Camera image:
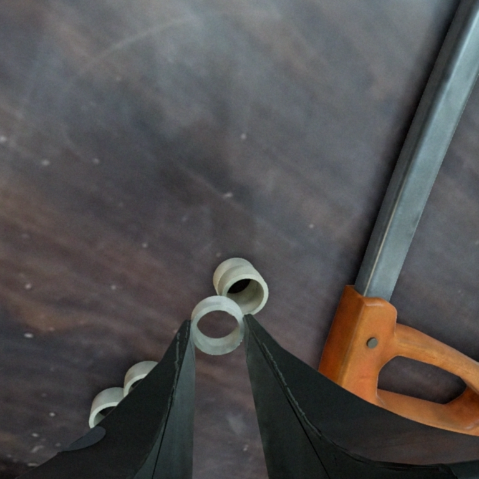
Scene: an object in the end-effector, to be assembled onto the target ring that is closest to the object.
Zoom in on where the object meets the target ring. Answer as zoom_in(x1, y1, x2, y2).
zoom_in(110, 210, 320, 420)
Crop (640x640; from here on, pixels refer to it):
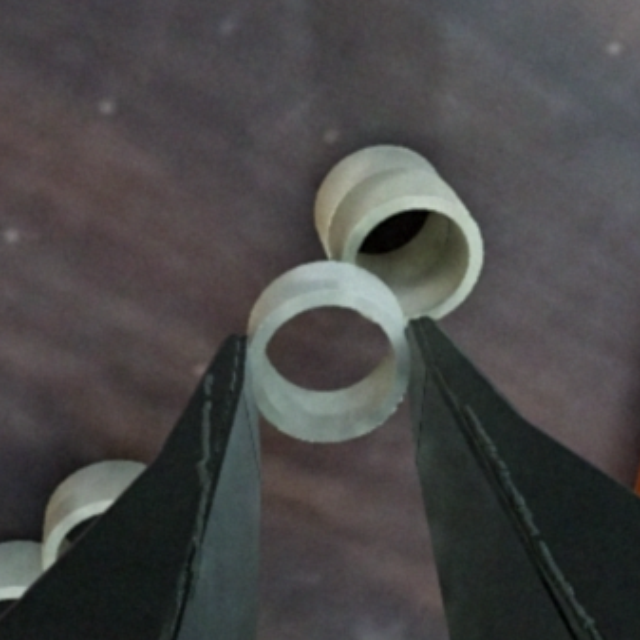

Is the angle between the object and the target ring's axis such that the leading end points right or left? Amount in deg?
5 deg right

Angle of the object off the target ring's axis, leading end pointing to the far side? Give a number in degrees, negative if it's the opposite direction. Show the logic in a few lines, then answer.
Leading end at (326, 334)
10 mm back along its center line: (329, 370)
If it were straight, that would be at (340, 376)
The difference has a component of 9.5 px to the near side
At about 6.65 px/mm, that's 9.5 / 6.65 = 1.4 mm
Its rear end leans asin(1.4 / 10) = 8° that way, so its leading end points to the far side
=> 8

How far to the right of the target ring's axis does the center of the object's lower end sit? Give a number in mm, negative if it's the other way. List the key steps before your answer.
Leading end at (326, 334), target ring at (412, 262)
Gap along the axis ≈ 7.3 mm
Pushed straight on, it lands at (317, 306)
Its miss has a component of 105.0 px left
Scale that way ≈ 7.07 px/mm
Offset = 105.0 / 7.07 = 14.9 mm
=> -14.9

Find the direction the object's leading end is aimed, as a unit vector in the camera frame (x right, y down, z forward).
[-0.10, -0.23, 0.97]

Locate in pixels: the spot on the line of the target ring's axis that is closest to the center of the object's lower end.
(426, 288)
